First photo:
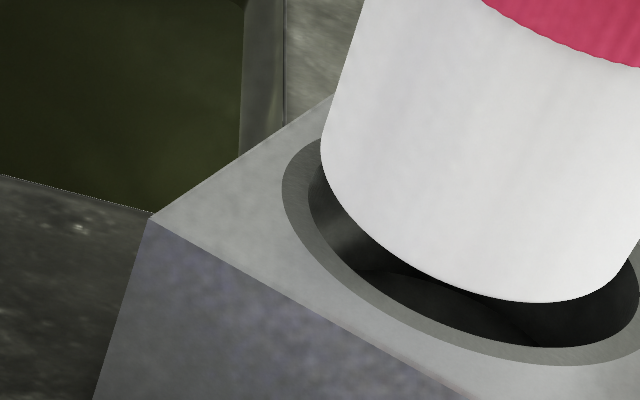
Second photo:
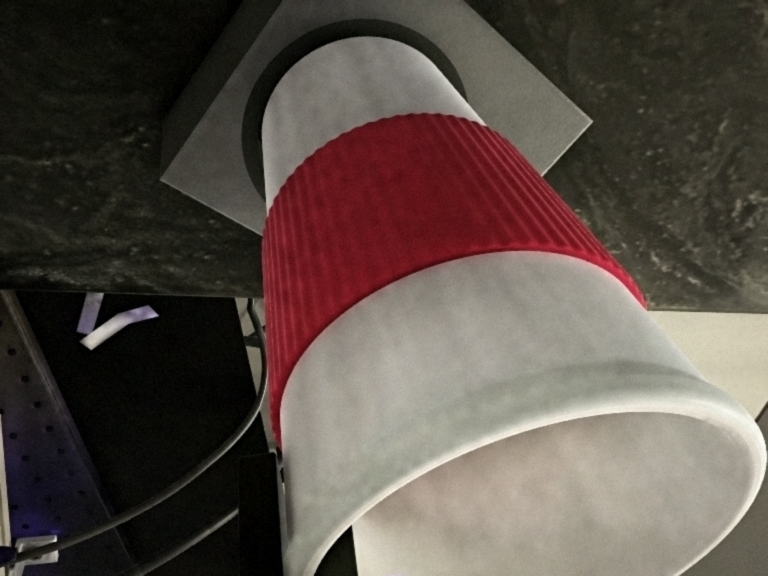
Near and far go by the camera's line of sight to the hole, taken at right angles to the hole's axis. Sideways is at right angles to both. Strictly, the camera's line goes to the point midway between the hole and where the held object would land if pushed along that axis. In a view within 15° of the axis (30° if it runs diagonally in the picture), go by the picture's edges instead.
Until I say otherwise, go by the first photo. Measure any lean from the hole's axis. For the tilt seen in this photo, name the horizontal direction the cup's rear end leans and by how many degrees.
Right, 2°
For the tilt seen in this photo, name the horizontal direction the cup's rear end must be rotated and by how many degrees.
Left, 2°
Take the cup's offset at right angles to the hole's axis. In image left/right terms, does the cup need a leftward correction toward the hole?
No
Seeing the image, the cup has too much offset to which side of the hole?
The left
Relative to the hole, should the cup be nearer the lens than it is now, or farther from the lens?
Nearer
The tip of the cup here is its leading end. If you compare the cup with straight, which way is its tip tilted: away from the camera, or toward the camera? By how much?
Away from the camera, 5 degrees
